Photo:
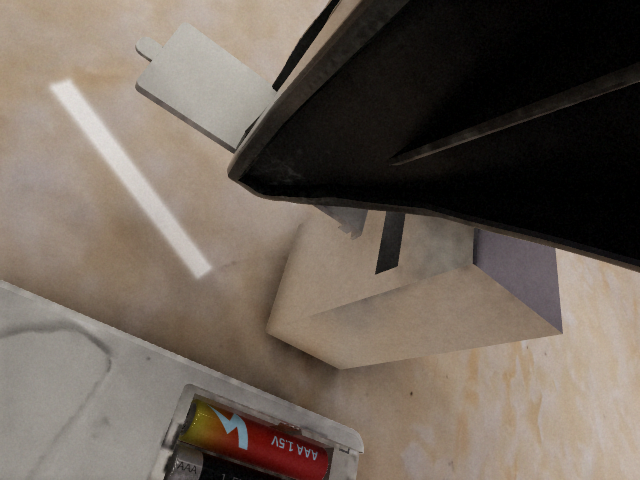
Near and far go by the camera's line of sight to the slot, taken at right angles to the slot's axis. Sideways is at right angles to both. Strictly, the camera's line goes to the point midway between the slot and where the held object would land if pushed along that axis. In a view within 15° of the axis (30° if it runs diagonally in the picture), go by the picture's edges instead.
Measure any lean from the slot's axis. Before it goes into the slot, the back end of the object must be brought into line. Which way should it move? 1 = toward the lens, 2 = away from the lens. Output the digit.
1
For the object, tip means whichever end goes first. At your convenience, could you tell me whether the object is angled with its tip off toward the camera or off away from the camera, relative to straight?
Toward
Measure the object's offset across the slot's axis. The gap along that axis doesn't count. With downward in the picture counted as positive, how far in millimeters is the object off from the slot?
-1.8 mm
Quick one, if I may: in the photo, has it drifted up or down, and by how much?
Up, 1.8 mm
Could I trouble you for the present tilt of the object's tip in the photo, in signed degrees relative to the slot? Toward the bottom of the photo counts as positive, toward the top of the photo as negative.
-2°
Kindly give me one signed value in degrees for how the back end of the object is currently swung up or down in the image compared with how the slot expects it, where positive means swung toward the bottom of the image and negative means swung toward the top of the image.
+2°
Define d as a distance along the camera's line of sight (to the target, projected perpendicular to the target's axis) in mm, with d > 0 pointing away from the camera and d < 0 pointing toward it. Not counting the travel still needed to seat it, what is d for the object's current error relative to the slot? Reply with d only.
2.6
